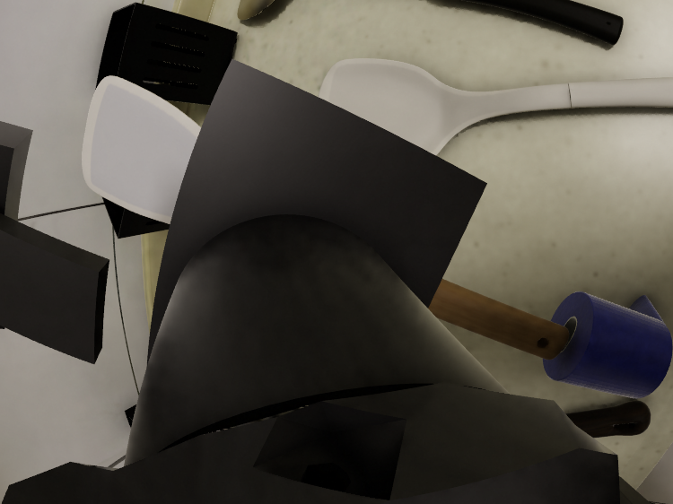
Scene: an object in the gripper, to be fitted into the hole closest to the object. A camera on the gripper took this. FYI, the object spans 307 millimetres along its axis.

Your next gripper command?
Tilt the object's back end 3° down in the image and 4° farther from the camera, pivoting on its leading end. Shift the object 6.1 mm up in the image and 5.6 mm farther from the camera. Then push it straight in.
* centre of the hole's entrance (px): (565, 335)
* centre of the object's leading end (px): (562, 345)
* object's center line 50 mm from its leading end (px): (481, 315)
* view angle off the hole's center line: 61°
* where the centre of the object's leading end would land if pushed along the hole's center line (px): (567, 347)
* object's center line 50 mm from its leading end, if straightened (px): (477, 319)
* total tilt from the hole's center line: 5°
